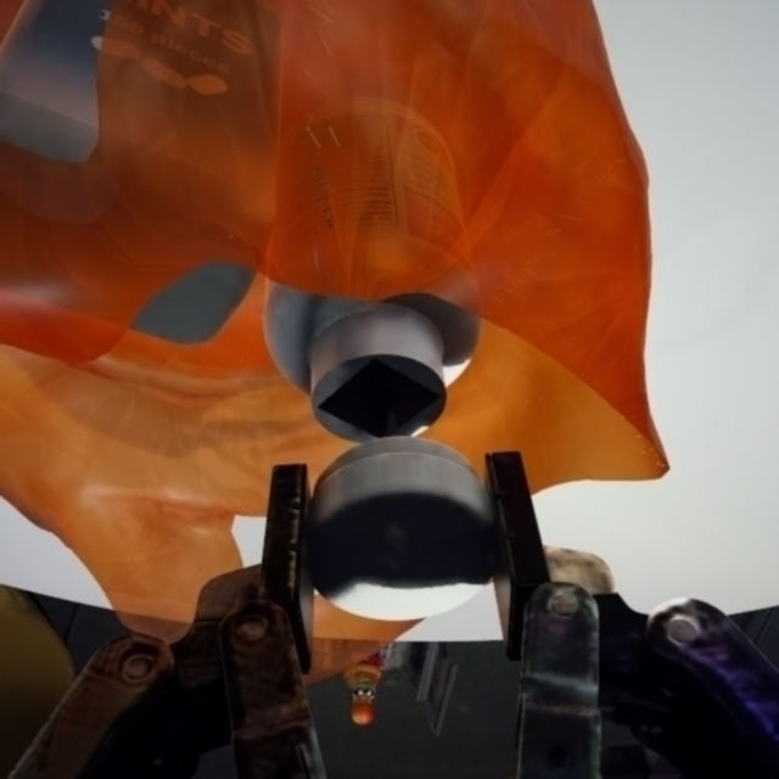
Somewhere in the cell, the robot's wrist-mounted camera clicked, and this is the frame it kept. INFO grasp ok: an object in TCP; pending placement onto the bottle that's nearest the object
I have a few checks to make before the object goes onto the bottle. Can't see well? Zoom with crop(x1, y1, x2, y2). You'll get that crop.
crop(190, 320, 580, 710)
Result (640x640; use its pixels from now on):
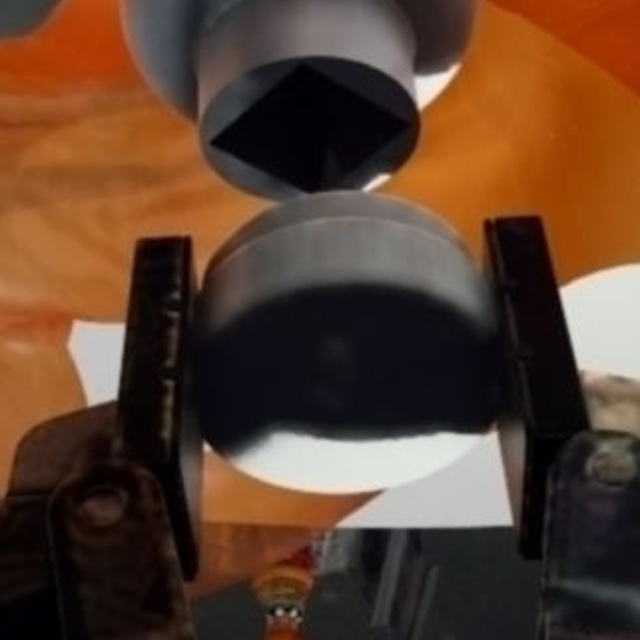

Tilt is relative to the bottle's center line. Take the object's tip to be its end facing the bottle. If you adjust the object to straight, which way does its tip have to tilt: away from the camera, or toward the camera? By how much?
Toward the camera, 9 degrees

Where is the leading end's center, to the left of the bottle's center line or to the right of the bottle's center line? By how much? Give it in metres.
right, 0.0024 m

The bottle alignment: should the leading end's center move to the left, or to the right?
left

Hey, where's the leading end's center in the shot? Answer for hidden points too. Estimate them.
[340, 295]

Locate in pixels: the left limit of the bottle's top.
[198, 143]

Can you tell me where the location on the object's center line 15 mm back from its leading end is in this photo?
[346, 383]

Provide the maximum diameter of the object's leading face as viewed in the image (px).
277 px

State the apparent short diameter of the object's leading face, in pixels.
195 px

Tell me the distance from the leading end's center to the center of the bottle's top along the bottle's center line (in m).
0.0280 m

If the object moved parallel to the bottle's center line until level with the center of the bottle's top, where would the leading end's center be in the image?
[326, 134]

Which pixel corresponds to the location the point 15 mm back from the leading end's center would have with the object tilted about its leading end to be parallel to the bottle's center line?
[348, 395]
